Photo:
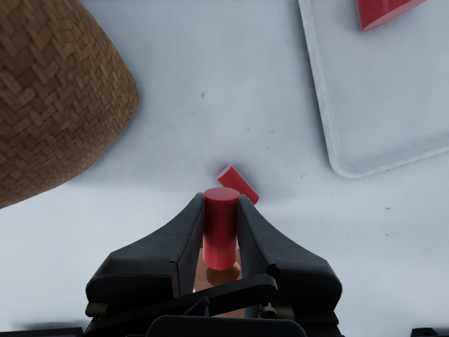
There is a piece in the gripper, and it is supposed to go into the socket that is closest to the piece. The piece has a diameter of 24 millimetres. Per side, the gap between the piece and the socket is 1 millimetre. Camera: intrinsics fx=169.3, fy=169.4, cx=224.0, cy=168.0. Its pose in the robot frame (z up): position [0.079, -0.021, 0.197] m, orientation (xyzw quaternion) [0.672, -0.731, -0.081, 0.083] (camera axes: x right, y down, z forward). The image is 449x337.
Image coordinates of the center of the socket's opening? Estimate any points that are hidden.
[223, 271]
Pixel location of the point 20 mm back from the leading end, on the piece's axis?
[220, 232]
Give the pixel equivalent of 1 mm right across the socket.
1.3
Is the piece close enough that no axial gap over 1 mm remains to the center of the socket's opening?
No
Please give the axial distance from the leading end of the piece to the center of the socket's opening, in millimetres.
14.1
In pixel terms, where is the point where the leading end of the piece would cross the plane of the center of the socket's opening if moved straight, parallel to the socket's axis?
[222, 273]
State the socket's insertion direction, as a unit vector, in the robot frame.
[-1.00, -0.07, 0.00]
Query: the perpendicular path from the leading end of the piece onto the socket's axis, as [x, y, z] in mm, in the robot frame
[0.0, -0.1, -1.7]
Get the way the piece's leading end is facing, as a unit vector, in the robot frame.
[-0.99, 0.11, 0.00]
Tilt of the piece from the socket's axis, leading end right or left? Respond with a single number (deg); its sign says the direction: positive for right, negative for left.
-10.5
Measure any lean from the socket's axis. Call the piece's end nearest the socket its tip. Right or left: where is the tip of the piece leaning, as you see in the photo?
left
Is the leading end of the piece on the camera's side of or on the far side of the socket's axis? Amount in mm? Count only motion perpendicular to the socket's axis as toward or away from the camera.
1.7 mm to the camera's side
